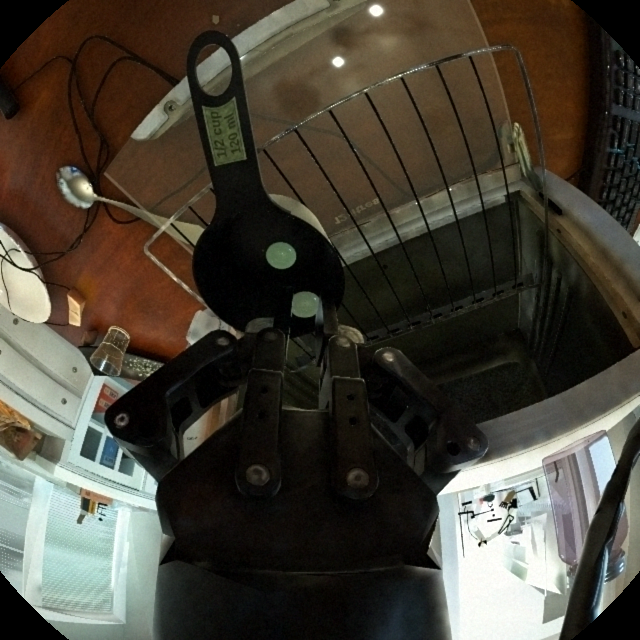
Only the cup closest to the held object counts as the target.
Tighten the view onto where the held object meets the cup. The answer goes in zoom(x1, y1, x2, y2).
zoom(50, 130, 430, 510)
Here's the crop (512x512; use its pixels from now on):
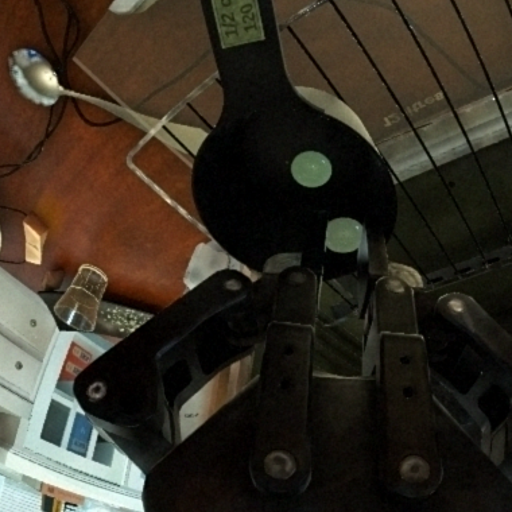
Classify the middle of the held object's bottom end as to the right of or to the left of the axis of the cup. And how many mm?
20.9 mm right
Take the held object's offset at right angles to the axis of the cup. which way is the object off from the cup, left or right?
right
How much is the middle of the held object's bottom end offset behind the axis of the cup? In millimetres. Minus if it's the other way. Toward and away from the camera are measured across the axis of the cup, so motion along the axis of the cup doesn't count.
4.8
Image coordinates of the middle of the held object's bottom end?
(343, 229)
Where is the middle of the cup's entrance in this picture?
(293, 211)
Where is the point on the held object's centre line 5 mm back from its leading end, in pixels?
(343, 238)
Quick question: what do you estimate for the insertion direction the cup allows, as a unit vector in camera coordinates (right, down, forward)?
[0.01, -0.76, 0.65]
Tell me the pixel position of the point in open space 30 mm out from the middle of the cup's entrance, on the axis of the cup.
(281, 270)
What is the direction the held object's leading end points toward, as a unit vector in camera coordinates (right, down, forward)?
[0.00, -0.75, 0.67]
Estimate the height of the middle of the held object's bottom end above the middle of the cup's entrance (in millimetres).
1.8
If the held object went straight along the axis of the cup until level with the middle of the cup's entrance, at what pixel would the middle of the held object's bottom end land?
(343, 226)
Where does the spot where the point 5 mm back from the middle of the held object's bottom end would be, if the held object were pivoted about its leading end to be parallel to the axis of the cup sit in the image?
(343, 238)
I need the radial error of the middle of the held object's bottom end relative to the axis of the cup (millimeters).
21.4
